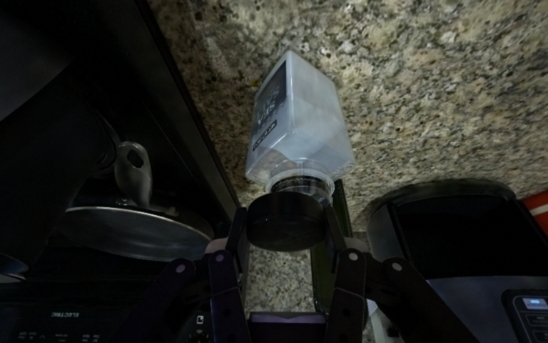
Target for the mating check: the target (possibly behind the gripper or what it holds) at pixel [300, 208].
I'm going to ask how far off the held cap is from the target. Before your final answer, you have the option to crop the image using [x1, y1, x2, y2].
[190, 120, 370, 300]
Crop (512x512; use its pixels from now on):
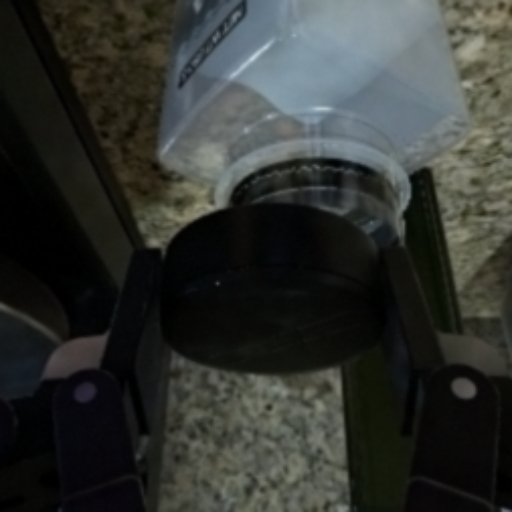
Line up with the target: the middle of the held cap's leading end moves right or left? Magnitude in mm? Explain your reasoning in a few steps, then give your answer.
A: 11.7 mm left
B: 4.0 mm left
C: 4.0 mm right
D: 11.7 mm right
Leading end at (270, 263), target at (314, 251)
Gap along the axis ≈ 6.7 mm
Pushed straight on, it lands at (270, 239)
Its miss has a component of 43.5 px left
Scale that way ≈ 3.73 px/mm
Offset = 43.5 / 3.73 = 11.7 mm
=> D
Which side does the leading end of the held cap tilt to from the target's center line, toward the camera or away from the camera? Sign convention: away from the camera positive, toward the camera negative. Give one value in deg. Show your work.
Leading end at (270, 263)
10 mm back along its center line: (271, 298)
If it were straight, that would be at (270, 299)
The difference has a component of 1.0 px toward the camera
At about 1.64 px/mm, that's 1.0 / 1.64 = 0.6 mm
Its rear end leans asin(0.6 / 10) = 3° that way, so its leading end points away from the camera
=> 3
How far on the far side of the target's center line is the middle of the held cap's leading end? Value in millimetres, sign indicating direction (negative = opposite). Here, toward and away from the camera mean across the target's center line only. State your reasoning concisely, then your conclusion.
Leading end at (270, 263), target at (314, 251)
Gap along the axis ≈ 6.7 mm
Pushed straight on, it lands at (270, 239)
Its miss has a component of 12.3 px toward the camera
Scale that way ≈ 1.77 px/mm
Offset = 12.3 / 1.77 = 6.9 mm
=> -6.9
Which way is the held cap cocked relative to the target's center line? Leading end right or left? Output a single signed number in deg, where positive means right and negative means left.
-1
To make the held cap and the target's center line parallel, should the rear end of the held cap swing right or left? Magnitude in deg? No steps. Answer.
1° left
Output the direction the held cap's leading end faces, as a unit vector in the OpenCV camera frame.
[0.02, -0.76, 0.65]
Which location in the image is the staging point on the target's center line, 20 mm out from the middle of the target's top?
(318, 322)
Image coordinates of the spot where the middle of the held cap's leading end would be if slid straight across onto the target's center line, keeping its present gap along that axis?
(315, 274)
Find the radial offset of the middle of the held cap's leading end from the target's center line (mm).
13.6
